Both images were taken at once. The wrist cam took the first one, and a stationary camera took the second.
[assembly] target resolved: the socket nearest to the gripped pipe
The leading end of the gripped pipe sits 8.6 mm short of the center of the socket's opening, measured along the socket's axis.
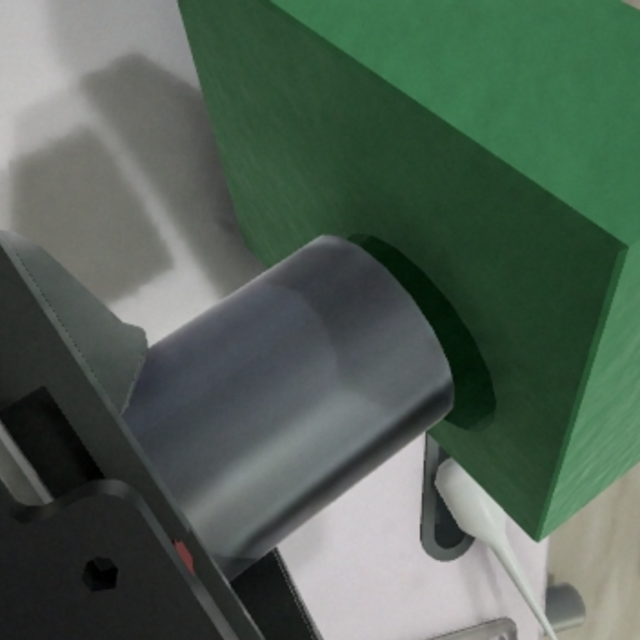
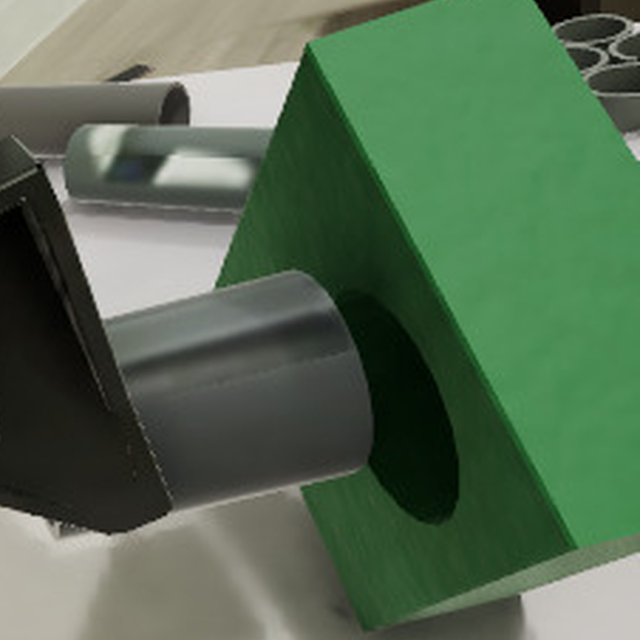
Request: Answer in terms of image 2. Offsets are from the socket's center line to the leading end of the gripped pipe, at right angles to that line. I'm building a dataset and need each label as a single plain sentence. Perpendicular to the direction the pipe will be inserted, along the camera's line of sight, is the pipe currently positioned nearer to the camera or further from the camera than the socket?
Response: It is positioned further from the camera.
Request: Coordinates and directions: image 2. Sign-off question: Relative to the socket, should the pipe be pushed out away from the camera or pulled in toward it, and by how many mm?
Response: In toward the camera, 2.1 mm
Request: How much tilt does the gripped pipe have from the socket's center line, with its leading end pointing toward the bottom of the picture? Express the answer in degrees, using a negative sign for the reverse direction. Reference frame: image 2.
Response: 2
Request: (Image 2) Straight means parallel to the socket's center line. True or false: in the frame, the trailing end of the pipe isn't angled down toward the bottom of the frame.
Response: True
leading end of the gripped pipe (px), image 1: (376, 328)
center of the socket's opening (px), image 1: (411, 334)
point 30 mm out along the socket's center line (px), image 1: (290, 418)
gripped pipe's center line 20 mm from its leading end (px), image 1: (292, 388)
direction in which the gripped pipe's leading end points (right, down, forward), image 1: [0.80, -0.54, 0.26]
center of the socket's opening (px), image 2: (387, 406)
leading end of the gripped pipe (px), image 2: (318, 371)
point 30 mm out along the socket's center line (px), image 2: (227, 450)
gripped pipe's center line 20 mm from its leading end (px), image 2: (214, 396)
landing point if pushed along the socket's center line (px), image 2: (364, 358)
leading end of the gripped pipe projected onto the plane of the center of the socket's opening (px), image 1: (411, 304)
